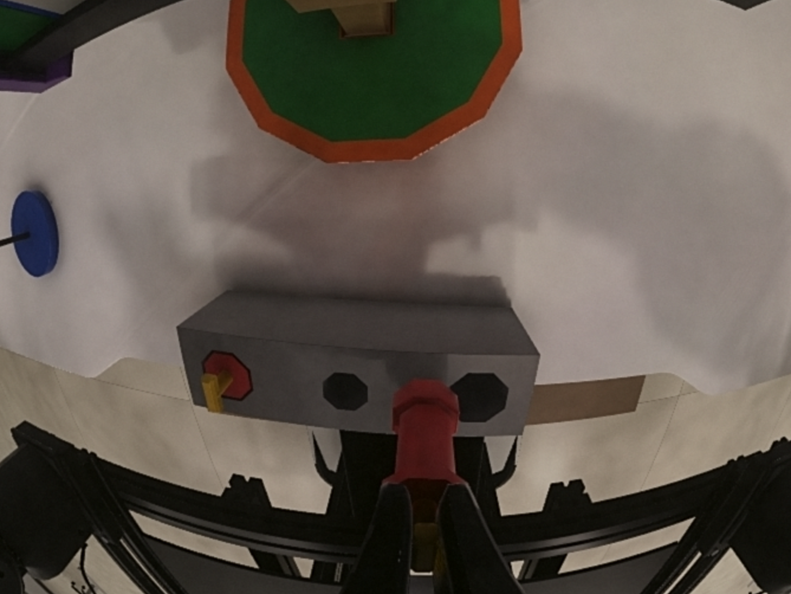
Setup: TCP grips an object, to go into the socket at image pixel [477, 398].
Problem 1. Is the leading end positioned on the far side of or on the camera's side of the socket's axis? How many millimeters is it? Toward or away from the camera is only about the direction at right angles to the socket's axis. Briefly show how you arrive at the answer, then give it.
Leading end at (424, 403), socket at (477, 398)
Gap along the axis ≈ 13.3 mm
Pushed straight in, it lands at (424, 380)
Its miss has a component of 25.2 px towards the camera
Scale that way ≈ 2.37 px/mm
Offset = 25.2 / 2.37 = 10.6 mm
=> camera's side, 10.6 mm
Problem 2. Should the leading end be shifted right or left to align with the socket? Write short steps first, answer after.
Leading end at (424, 403), socket at (477, 398)
Gap along the axis ≈ 13.3 mm
Pushed straight in, it lands at (424, 380)
Its miss has a component of 49.9 px left
Scale that way ≈ 2.93 px/mm
Offset = 49.9 / 2.93 = 17.0 mm
=> right
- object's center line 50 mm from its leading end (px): (424, 541)
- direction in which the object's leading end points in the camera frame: [0.01, -0.24, 0.97]
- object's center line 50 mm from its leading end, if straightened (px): (427, 540)
